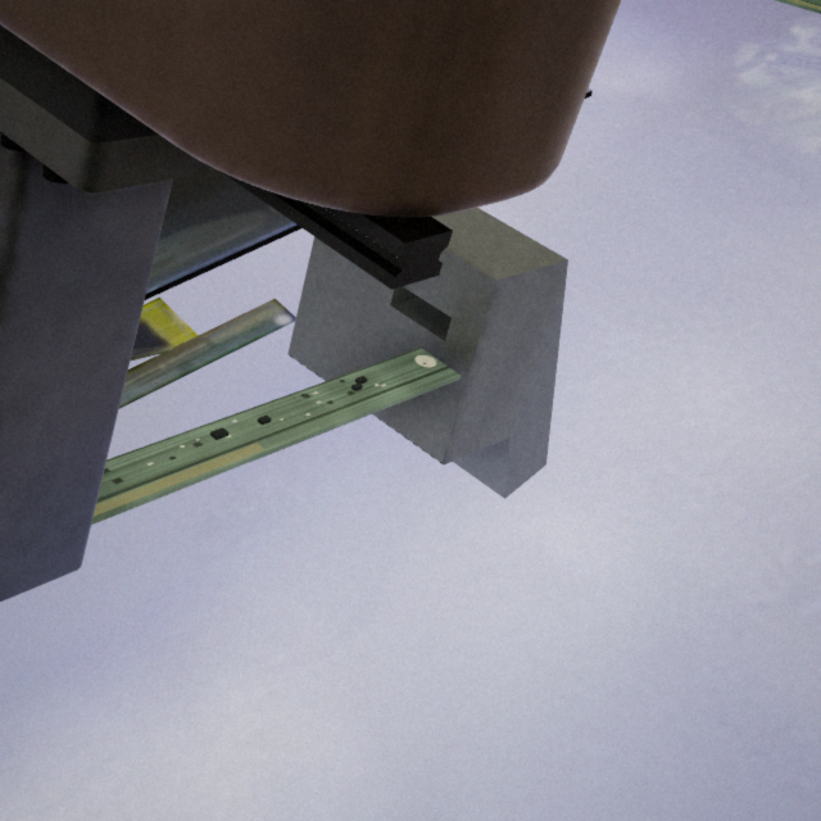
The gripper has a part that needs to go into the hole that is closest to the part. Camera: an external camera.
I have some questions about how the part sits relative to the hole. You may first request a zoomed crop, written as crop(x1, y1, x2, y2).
crop(340, 240, 610, 510)
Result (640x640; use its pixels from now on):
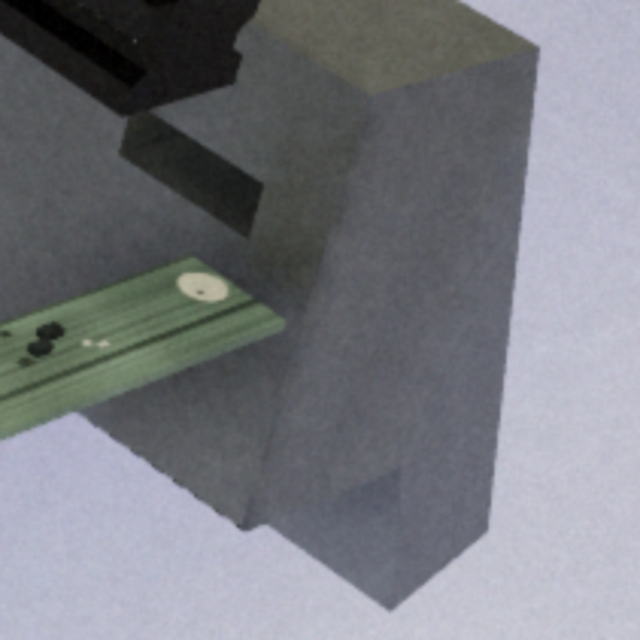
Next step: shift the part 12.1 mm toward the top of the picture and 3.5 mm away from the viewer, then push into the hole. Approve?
Yes. It's already straight, so go ahead.
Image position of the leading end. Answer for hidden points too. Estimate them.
(236, 291)
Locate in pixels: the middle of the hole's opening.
(190, 169)
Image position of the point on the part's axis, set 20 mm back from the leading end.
(92, 345)
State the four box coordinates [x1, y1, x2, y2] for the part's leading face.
[187, 253, 286, 329]
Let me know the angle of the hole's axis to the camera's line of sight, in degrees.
43
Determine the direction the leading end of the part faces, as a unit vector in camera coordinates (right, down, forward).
[0.65, -0.26, 0.71]
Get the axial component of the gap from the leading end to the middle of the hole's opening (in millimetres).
2.7
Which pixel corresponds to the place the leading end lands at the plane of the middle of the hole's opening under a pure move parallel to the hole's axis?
(255, 285)
